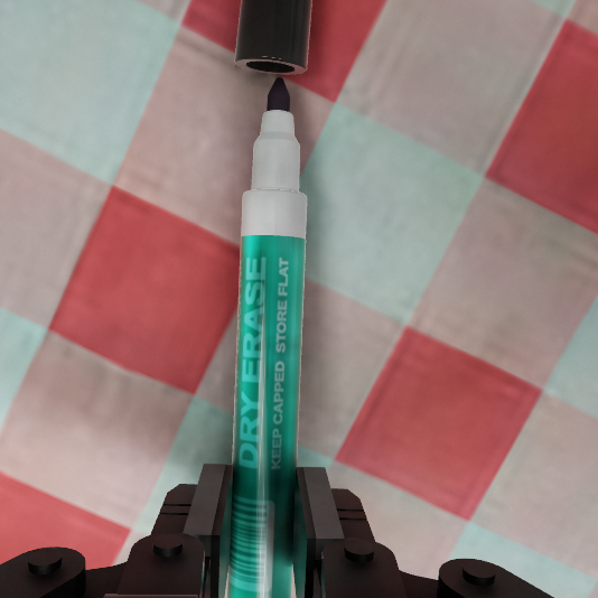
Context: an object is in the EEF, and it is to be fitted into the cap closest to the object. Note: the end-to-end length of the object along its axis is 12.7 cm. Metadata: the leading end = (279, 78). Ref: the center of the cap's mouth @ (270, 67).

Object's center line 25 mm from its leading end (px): (275, 189)
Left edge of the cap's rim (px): (246, 64)
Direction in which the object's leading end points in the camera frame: [0.04, -1.00, -0.02]
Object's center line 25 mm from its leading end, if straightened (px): (268, 190)
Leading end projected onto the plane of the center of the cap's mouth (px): (280, 68)

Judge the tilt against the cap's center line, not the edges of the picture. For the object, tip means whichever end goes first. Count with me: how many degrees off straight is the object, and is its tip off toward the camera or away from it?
9 degrees, away from the camera.

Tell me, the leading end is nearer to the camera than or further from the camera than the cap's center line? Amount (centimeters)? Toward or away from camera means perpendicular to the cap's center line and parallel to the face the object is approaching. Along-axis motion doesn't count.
0.01 cm nearer

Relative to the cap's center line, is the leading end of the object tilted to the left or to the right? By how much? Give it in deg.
3° left

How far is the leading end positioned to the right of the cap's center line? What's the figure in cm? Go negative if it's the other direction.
0.23

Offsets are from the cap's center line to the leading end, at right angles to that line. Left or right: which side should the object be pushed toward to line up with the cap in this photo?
left
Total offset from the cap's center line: 0.23 cm
